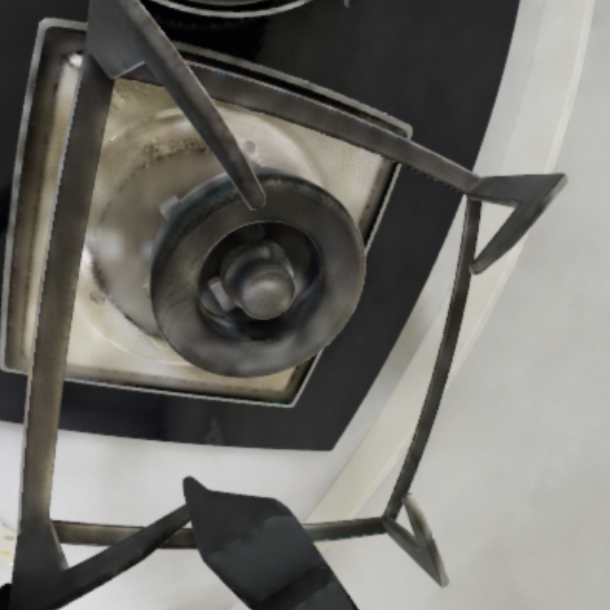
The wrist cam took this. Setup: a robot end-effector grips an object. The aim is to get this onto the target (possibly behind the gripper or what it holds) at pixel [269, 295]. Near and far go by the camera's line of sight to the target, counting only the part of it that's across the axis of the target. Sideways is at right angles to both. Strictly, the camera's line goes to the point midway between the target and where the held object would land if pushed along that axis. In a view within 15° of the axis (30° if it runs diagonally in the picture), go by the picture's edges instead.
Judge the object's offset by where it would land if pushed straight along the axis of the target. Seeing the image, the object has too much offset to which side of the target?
The left

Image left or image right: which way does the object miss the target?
Image left

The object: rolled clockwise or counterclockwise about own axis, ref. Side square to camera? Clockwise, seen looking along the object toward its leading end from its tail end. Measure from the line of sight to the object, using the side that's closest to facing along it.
Counterclockwise

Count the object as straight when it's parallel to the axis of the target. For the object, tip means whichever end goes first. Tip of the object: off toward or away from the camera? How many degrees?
Away, 13°

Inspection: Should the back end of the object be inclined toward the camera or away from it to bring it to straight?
The back end should be inclined 13° away from the camera.

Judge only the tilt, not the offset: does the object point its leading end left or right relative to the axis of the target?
Left

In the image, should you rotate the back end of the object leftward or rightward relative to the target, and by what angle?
Leftward, 16°

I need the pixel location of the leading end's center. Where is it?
(291, 346)

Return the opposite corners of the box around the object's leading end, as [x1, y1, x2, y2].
[16, 40, 483, 538]

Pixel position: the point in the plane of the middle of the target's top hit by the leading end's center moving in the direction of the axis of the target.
(263, 297)

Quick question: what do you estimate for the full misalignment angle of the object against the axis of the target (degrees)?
21°
